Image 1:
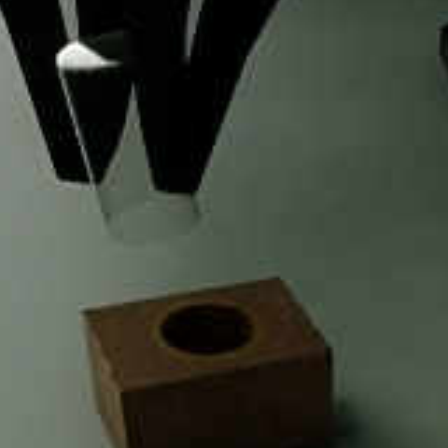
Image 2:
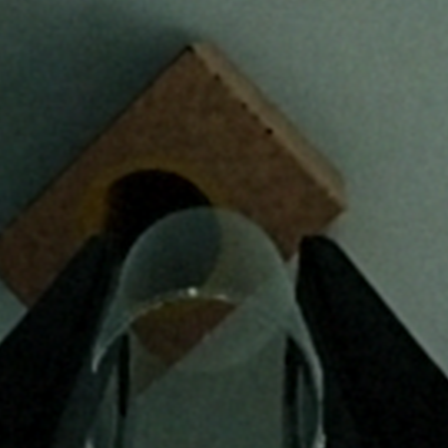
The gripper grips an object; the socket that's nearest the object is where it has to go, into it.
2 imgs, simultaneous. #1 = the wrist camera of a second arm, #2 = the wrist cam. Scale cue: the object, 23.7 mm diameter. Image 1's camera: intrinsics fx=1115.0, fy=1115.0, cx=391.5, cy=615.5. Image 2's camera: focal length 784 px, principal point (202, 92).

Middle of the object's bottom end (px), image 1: (153, 221)
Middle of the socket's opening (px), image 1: (207, 328)
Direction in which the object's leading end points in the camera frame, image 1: [0.10, 0.69, 0.72]
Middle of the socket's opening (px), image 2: (153, 237)
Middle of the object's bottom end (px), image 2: (203, 289)
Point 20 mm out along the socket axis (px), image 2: (125, 271)
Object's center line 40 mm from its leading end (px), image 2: (203, 411)
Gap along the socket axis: 27 mm
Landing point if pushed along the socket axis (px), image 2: (226, 239)
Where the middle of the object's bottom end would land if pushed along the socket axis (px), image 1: (162, 317)

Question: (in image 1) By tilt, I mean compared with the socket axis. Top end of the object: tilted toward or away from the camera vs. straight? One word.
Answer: away

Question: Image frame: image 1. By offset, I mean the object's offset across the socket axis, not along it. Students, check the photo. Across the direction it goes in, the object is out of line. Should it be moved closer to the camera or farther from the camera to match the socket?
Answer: Closer

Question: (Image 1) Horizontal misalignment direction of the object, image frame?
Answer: left

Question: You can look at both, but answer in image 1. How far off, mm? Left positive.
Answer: 11 mm
